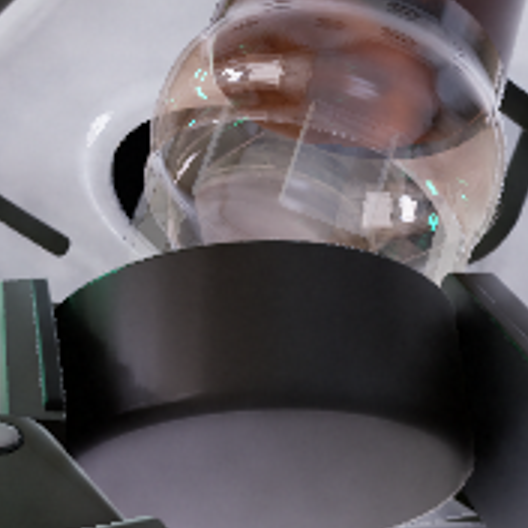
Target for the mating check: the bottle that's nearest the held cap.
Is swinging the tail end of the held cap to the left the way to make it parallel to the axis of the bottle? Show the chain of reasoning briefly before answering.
Leading end at (244, 341)
10 mm back along its center line: (250, 417)
If it were straight, that would be at (220, 412)
The difference has a component of 29.7 px to the right
At about 8.56 px/mm, that's 29.7 / 8.56 = 3.5 mm
Its tail end leans asin(3.5 / 10) = 20° that way, so its leading end points to the left
Final answer: yes

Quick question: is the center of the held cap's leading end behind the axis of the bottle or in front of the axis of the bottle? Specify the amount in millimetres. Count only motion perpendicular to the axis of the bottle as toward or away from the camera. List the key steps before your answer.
Leading end at (244, 341), bottle at (276, 293)
Gap along the axis ≈ 13.2 mm
Pushed straight on, it lands at (273, 254)
Its miss has a component of 35.9 px toward the viewer
Scale that way ≈ 3.96 px/mm
Offset = 35.9 / 3.96 = 9.1 mm
Final answer: 9.1 mm in front

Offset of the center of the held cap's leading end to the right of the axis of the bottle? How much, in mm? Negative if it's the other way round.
-2.0
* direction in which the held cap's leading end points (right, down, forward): [0.00, -0.87, 0.50]
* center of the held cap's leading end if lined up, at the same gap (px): (249, 378)
